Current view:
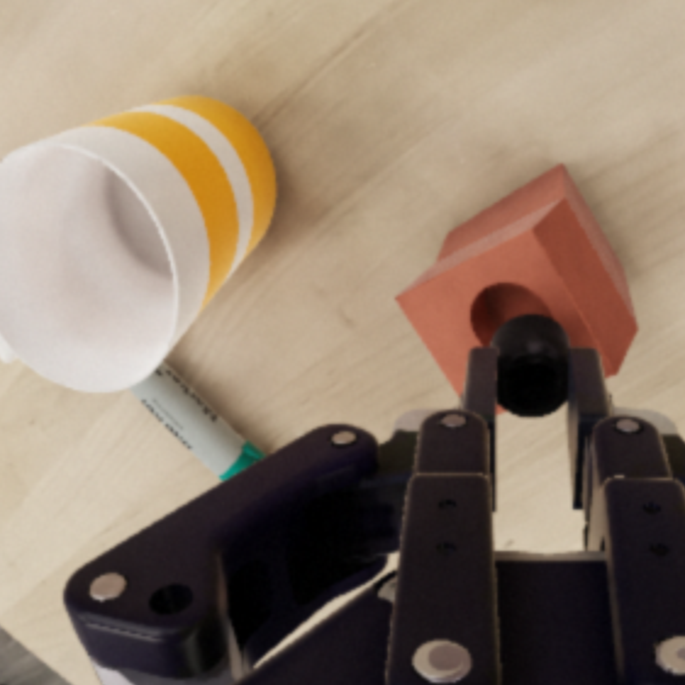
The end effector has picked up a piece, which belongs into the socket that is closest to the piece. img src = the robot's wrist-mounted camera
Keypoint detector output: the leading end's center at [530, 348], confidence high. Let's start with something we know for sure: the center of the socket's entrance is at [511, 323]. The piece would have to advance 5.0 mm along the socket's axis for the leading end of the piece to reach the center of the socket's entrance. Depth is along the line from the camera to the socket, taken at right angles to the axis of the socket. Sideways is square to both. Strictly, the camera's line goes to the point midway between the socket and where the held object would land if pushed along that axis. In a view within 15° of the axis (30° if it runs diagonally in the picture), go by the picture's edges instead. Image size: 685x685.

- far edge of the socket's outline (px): [490, 352]
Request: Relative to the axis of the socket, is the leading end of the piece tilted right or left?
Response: left
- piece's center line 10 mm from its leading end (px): [531, 370]
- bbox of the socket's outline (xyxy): [470, 282, 554, 362]
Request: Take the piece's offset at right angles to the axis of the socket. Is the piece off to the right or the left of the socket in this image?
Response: The right
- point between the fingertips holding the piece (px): [531, 388]
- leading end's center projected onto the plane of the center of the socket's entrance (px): [536, 339]
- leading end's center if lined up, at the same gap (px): [504, 332]
